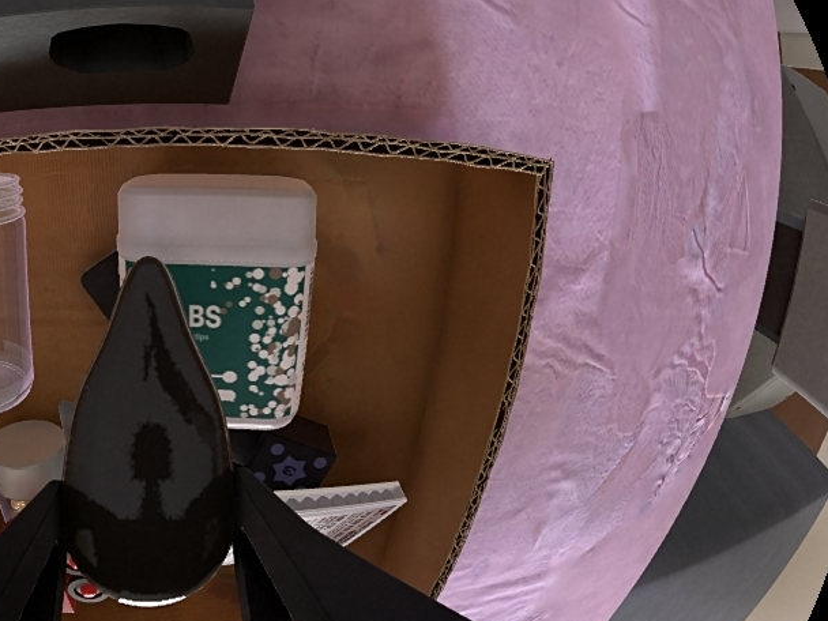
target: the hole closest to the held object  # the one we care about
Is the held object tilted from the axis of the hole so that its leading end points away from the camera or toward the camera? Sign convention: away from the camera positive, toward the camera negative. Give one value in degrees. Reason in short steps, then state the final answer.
Leading end at (149, 257)
50 mm back along its center line: (148, 458)
If it were straight, that would be at (151, 456)
The difference has a component of 3.6 px toward the camera
At about 0.64 px/mm, that's 3.6 / 0.64 = 5.6 mm
Its rear end leans asin(5.6 / 50) = 6° that way, so its leading end points away from the camera
Final answer: 6

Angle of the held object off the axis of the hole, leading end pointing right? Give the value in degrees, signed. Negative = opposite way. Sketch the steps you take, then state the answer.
Leading end at (149, 257)
50 mm back along its center line: (148, 458)
If it were straight, that would be at (151, 456)
The difference has a component of 4.1 px left
At about 4.12 px/mm, that's 4.1 / 4.12 = 1.0 mm
Its rear end leans asin(1.0 / 50) = 1° that way, so its leading end points right
Final answer: 1

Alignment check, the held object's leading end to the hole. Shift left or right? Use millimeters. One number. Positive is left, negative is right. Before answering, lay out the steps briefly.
Leading end at (149, 257), hole at (121, 49)
Gap along the axis ≈ 59.5 mm
Pushed straight in, it lands at (146, 65)
Its miss has a component of 25.8 px right
Scale that way ≈ 3.48 px/mm
Offset = 25.8 / 3.48 = 7.4 mm
Final answer: 7.4

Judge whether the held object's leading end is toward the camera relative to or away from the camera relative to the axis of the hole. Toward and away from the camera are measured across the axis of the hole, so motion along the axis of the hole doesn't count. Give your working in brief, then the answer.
Leading end at (149, 257), hole at (121, 49)
Gap along the axis ≈ 59.5 mm
Pushed straight in, it lands at (146, 65)
Its miss has a component of 16.9 px away from the camera
Scale that way ≈ 2.01 px/mm
Offset = 16.9 / 2.01 = 8.4 mm
Final answer: away
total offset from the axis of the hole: 11.2 mm
